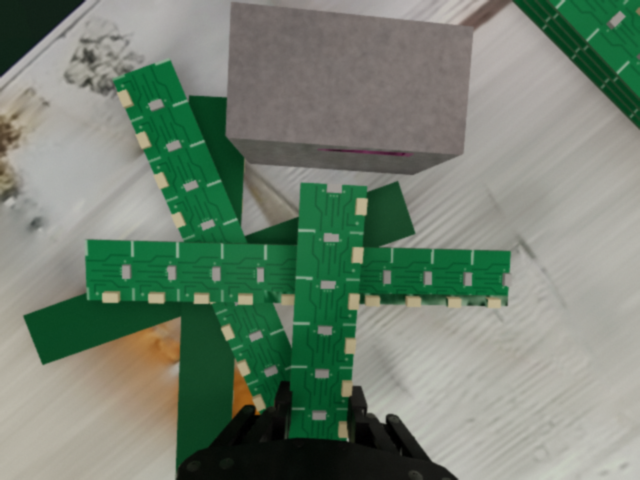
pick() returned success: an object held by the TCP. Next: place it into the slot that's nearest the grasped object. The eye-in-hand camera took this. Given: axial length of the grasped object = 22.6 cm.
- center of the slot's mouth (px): (365, 151)
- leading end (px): (334, 183)
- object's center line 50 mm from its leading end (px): (327, 290)
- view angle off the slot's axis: 77°
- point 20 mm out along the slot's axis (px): (362, 201)
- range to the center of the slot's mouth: 13.2 cm
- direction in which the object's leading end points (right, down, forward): [0.06, -0.99, -0.13]
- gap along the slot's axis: 0.0115 m
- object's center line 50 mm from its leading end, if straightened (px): (327, 292)
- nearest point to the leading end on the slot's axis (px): (363, 180)

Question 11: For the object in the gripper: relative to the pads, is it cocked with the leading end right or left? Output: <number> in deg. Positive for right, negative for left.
0

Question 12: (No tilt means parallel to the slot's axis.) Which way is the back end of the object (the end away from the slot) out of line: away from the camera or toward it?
Away from the camera

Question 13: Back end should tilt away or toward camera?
toward

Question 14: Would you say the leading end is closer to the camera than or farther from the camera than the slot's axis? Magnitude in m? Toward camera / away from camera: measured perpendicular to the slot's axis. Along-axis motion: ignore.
farther, 0.0147 m
